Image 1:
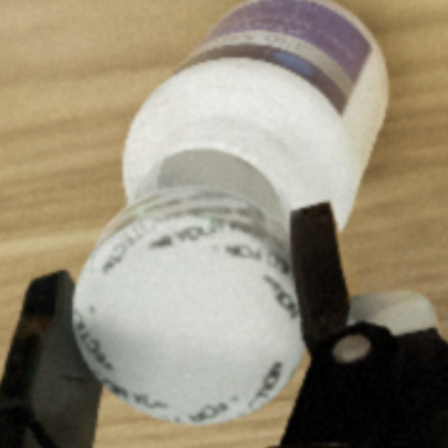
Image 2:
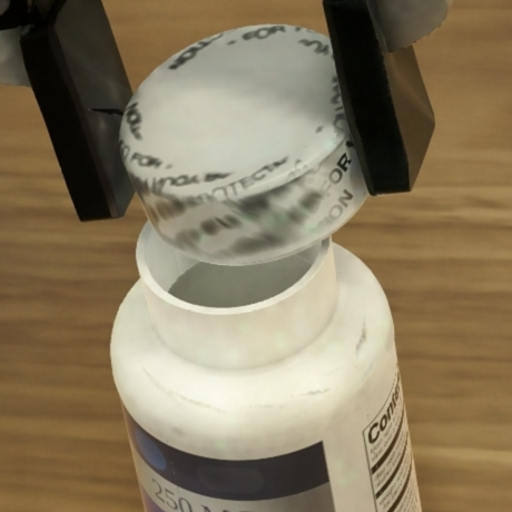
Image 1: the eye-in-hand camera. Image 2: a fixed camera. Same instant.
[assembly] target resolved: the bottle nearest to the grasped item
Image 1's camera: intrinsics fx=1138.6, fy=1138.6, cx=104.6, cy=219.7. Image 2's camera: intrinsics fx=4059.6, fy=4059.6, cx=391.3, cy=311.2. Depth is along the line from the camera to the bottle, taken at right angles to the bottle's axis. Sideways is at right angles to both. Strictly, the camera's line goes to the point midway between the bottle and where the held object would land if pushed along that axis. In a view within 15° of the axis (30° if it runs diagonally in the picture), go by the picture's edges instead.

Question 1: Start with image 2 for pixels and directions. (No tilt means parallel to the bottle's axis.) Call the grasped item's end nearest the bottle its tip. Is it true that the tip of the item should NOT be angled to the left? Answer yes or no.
no
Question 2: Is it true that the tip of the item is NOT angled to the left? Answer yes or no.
yes
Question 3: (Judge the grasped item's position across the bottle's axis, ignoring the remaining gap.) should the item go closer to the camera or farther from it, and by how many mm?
closer to the camera, 8 mm
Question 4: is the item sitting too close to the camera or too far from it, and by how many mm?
too far from the camera, 8 mm
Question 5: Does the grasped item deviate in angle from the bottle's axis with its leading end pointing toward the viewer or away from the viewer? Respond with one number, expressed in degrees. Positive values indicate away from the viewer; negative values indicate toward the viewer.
-3
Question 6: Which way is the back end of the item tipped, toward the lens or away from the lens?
Away from the lens
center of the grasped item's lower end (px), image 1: (197, 283)
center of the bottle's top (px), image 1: (208, 221)
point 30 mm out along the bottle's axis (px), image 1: (161, 299)
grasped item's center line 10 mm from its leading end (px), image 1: (191, 307)
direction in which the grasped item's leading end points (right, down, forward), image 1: [0.18, -0.37, 0.91]
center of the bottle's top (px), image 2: (232, 243)
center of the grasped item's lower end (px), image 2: (266, 182)
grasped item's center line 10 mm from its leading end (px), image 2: (248, 138)
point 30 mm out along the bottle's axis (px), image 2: (206, 106)
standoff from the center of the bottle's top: 4 mm
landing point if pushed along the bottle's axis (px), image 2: (269, 200)
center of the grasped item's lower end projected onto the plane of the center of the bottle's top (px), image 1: (203, 273)
